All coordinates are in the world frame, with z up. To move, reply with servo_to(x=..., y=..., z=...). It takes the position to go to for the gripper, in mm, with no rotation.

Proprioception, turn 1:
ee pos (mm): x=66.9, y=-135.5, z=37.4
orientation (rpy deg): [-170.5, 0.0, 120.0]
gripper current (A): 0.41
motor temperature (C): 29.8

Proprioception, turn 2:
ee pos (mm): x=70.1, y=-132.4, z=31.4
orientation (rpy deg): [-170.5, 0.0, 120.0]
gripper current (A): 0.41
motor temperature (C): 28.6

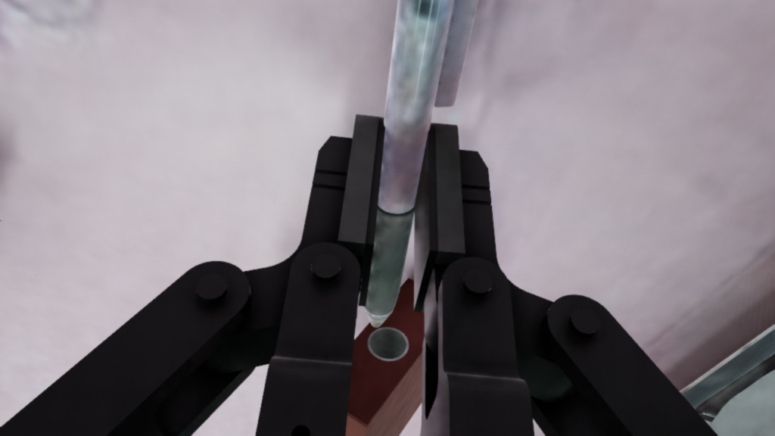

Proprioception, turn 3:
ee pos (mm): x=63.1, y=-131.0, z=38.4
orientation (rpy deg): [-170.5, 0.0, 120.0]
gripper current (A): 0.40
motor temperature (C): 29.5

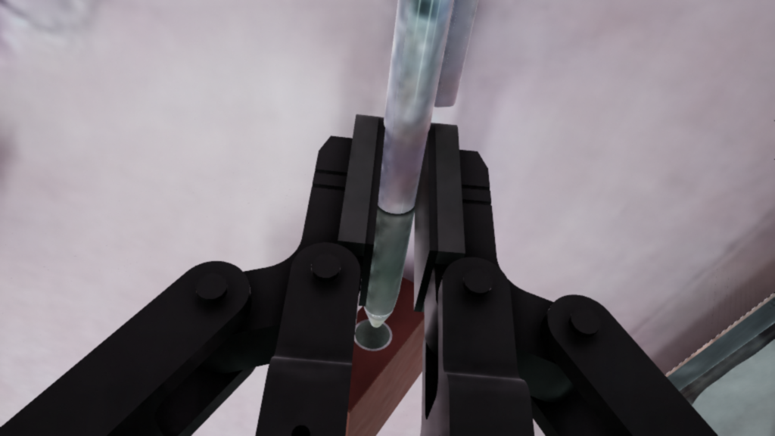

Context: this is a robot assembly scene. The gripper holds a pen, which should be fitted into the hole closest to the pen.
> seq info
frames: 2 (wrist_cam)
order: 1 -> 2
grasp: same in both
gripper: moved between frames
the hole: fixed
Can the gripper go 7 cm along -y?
servo_to(x=63.1, y=-201.0, z=38.4)
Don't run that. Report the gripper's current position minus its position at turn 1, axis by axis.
x=-3.8, y=4.5, z=1.0
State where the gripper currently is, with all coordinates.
x=63.1, y=-131.0, z=38.4
